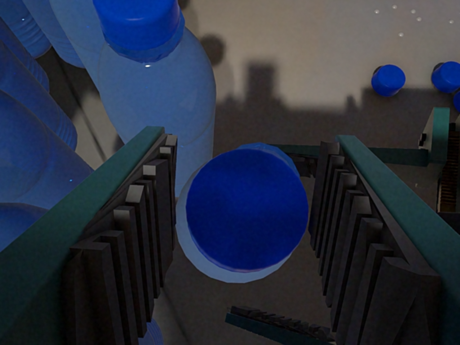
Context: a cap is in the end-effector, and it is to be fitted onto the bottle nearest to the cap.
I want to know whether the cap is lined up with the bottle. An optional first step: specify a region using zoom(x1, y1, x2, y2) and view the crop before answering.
zoom(130, 90, 380, 340)
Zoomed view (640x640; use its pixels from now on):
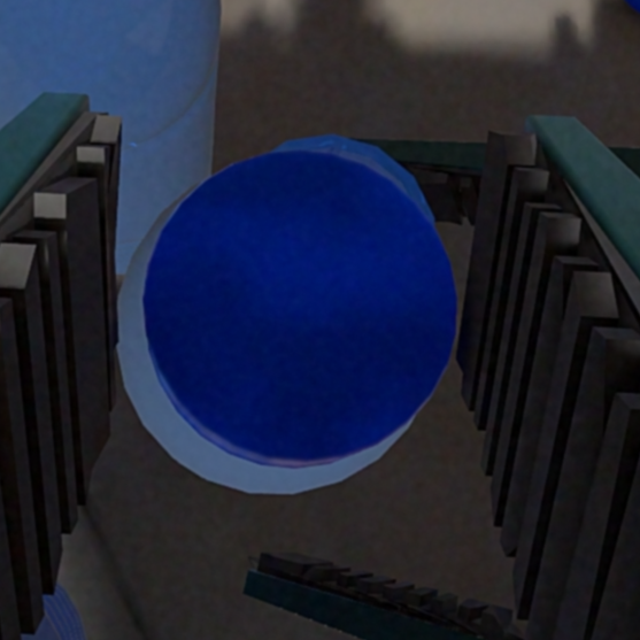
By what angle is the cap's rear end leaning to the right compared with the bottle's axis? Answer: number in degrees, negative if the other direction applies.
-1.1
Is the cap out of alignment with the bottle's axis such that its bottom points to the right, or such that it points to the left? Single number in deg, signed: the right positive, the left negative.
+1.1
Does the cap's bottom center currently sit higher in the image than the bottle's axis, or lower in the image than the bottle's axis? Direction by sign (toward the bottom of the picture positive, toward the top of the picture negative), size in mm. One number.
+10.7
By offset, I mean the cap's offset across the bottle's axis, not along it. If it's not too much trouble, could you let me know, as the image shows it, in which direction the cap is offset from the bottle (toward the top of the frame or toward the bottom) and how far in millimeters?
Toward the bottom of the frame, 10.7 mm
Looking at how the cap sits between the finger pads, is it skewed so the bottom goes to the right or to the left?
Left
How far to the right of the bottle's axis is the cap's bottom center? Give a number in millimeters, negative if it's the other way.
-5.4
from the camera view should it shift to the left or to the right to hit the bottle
to the right
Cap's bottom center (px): (290, 320)
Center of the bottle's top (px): (331, 234)
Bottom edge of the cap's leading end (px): (291, 468)
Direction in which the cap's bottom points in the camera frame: [-0.05, 0.29, 0.96]
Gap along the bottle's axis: 5.5 mm
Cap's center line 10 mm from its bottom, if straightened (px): (301, 301)
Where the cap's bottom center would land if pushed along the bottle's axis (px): (284, 328)
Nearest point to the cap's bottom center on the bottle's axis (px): (339, 221)
